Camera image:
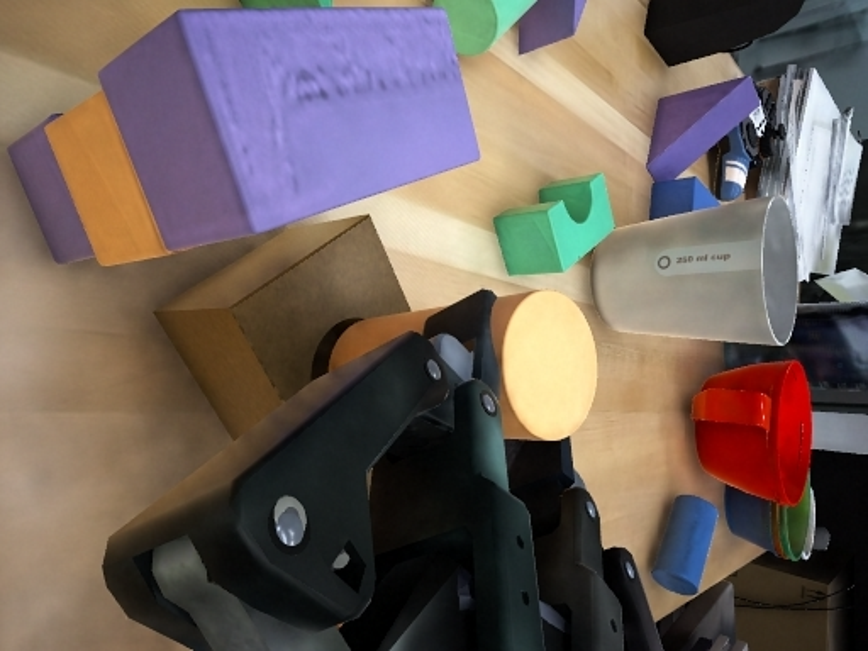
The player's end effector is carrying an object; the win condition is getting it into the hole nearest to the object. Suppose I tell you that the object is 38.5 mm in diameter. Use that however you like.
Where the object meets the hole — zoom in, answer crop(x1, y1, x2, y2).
crop(260, 180, 650, 570)
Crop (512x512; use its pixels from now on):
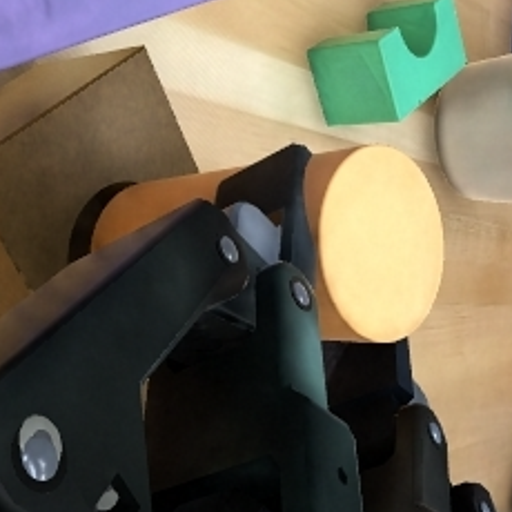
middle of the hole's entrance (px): (127, 254)
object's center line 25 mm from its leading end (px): (215, 251)
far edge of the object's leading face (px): (209, 257)
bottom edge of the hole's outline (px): (121, 328)
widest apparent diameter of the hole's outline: 147 px
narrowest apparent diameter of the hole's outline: 110 px
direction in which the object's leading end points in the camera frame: [-0.66, 0.09, 0.74]
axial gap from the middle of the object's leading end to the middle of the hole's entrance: 9.3 mm
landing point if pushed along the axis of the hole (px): (128, 253)
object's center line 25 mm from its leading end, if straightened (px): (224, 259)
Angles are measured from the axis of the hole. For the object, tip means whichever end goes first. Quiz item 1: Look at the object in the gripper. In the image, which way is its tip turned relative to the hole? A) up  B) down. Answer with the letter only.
B
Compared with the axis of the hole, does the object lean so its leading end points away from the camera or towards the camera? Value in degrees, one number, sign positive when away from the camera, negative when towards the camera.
+7
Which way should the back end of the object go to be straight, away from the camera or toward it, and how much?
Away from the camera, 7 degrees.
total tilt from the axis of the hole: 8°
